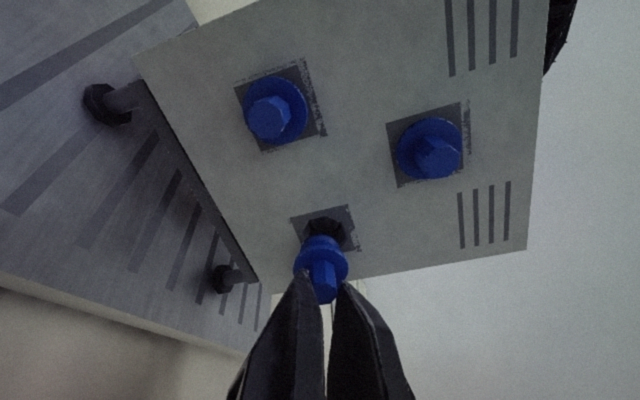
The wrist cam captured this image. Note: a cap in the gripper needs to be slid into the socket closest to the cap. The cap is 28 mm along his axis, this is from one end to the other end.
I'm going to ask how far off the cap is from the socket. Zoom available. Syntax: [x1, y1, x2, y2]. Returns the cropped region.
[250, 200, 390, 340]
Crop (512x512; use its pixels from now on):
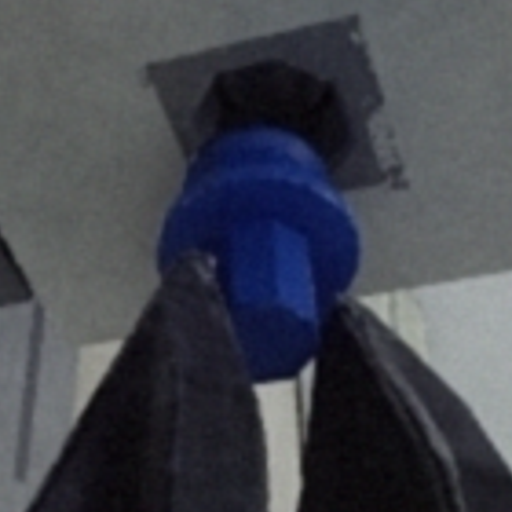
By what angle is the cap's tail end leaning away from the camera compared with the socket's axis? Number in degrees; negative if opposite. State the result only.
-4
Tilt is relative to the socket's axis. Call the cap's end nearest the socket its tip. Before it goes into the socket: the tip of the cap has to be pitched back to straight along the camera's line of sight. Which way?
Toward the lens
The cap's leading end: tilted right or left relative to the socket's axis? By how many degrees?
5 degrees left
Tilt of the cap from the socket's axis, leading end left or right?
left
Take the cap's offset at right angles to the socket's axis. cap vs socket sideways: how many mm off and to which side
1.3 mm, left
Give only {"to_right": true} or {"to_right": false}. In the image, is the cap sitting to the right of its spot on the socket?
{"to_right": false}
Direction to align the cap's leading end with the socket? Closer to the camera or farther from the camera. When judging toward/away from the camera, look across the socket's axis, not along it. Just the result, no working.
closer
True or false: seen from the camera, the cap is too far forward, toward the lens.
False
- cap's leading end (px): (254, 176)
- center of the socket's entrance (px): (268, 129)
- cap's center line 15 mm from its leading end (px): (258, 256)
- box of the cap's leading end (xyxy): [187, 120, 321, 229]
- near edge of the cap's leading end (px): (258, 119)
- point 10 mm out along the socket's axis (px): (264, 180)
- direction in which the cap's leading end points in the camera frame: [-0.04, -0.43, 0.90]
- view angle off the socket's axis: 37 degrees
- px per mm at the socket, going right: 7.9
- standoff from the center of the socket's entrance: 2.5 mm
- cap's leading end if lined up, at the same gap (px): (268, 141)
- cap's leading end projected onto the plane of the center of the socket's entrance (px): (255, 164)
